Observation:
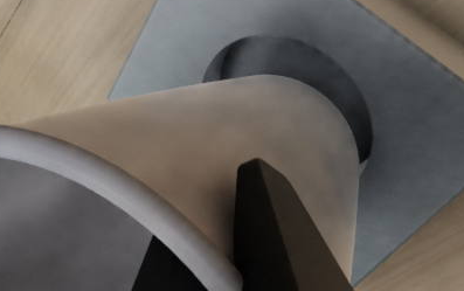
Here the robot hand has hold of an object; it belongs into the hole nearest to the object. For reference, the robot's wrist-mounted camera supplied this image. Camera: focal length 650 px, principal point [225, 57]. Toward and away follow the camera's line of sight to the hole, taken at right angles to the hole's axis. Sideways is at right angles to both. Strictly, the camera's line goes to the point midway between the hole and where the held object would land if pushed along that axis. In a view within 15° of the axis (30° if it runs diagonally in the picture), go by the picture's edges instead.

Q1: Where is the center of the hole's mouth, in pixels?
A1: [281, 120]
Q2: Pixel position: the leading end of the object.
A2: [277, 153]
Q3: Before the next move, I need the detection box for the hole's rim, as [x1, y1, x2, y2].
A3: [200, 34, 372, 200]
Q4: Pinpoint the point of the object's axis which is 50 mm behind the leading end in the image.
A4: [212, 223]
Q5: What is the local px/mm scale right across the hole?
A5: 3.0
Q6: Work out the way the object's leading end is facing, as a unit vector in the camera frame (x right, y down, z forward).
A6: [0.42, -0.25, 0.87]
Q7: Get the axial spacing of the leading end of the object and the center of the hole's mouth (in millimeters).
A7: 6.8 mm
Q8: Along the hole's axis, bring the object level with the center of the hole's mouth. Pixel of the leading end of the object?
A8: [285, 143]
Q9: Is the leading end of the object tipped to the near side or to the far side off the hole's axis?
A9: far side
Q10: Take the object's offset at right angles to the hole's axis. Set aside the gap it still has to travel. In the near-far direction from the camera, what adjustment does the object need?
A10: Move it nearer the camera.
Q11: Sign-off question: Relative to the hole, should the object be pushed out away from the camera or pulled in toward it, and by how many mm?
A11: In toward the camera, 6.5 mm
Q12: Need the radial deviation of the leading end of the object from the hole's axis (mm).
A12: 8.9 mm
